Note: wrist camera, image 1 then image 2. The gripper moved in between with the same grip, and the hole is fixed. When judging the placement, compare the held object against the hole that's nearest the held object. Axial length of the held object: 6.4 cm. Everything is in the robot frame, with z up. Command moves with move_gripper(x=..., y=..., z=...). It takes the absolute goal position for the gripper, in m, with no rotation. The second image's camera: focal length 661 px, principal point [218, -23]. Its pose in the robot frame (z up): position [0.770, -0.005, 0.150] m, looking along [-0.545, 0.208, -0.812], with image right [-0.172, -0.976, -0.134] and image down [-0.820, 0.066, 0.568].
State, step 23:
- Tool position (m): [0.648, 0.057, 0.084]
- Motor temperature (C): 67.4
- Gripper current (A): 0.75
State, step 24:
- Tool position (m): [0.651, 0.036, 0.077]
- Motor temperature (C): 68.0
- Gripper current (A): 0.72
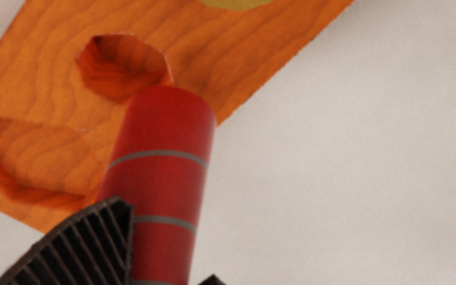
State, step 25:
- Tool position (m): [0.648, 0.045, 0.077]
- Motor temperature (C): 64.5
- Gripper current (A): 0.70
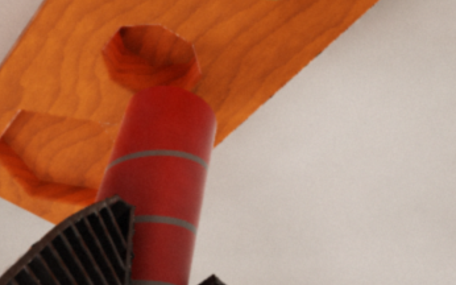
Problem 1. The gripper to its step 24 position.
move_gripper(x=0.651, y=0.036, z=0.077)
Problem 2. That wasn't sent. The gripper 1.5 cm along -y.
move_gripper(x=0.648, y=0.030, z=0.077)
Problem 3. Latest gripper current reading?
0.70 A
